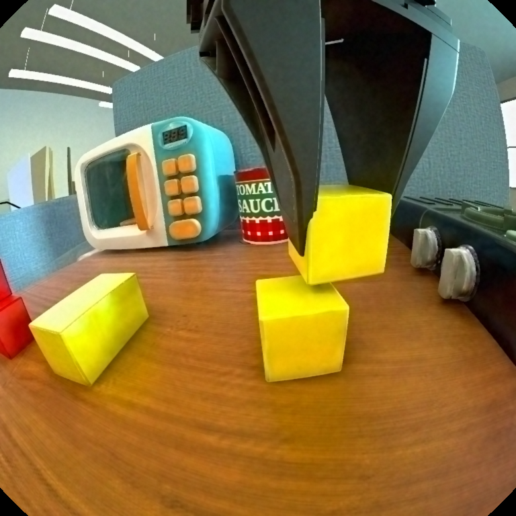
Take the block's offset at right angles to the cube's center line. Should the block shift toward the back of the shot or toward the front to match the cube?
Toward the front
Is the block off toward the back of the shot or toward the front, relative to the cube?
Toward the back
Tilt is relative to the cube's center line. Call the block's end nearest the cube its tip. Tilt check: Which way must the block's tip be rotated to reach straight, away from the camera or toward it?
The tip must be rotated 4° toward the camera.
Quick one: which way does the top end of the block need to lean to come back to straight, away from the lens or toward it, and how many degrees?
Away from the lens, 4°
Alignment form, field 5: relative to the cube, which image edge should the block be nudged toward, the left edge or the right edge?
Left edge
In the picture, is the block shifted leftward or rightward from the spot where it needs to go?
It's shifted rightward.
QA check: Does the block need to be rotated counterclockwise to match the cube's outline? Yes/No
No
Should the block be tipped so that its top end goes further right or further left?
left
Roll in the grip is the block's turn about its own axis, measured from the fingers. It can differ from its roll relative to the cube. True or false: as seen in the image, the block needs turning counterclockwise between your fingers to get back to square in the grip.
True
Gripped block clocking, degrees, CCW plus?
-8°
